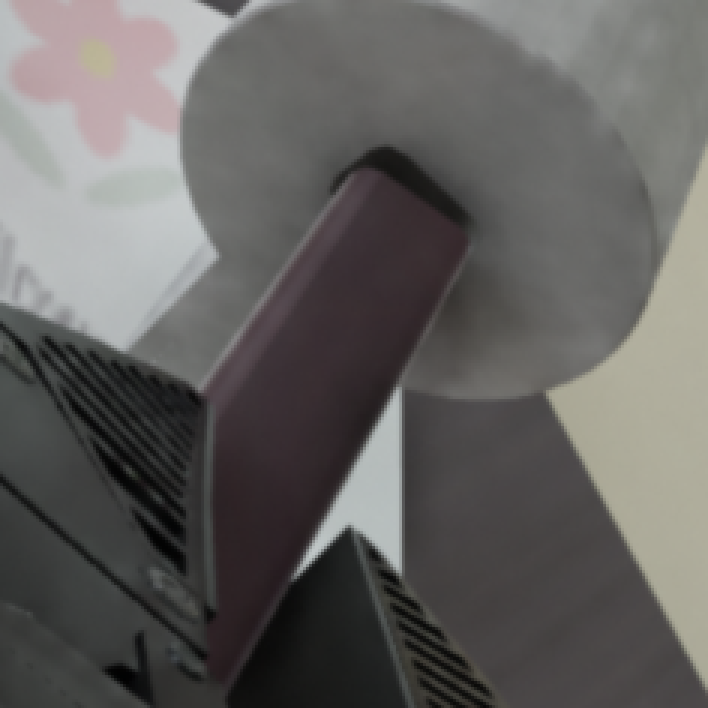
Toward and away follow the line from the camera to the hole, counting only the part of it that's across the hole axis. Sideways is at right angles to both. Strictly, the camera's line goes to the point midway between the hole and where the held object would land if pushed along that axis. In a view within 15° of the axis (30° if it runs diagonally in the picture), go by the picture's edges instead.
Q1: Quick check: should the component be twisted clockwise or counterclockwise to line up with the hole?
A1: clockwise

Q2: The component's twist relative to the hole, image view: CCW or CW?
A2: CCW

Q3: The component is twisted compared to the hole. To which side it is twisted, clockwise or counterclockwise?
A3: Counterclockwise

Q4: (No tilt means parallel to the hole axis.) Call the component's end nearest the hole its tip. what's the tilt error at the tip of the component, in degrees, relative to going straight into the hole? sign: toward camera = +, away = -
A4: -7°

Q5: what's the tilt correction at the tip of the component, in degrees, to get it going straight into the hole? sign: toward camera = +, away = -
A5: +7°

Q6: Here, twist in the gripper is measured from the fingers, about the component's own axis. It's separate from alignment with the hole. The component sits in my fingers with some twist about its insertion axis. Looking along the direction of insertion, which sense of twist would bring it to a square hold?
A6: Clockwise
